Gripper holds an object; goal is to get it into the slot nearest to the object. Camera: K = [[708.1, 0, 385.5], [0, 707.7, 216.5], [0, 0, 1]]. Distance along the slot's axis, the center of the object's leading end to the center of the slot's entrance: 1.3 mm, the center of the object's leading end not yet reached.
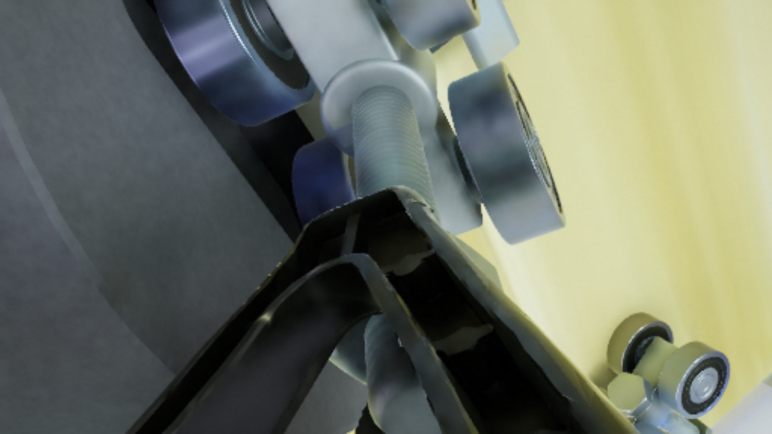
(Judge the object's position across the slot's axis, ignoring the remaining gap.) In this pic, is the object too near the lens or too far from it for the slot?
Too far
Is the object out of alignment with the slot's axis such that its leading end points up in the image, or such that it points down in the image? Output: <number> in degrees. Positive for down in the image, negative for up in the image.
-1
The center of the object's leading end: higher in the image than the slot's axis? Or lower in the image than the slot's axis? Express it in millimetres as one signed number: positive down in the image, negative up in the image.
+5.4
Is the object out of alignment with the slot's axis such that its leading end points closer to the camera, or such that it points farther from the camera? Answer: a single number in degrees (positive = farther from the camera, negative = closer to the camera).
-1
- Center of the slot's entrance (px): (256, 117)
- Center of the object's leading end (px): (277, 138)
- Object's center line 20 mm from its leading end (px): (365, 99)
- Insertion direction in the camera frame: [-0.88, 0.35, 0.31]
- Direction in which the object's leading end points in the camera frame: [-0.89, 0.34, 0.29]
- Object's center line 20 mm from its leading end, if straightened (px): (364, 98)
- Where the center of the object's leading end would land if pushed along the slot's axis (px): (272, 140)
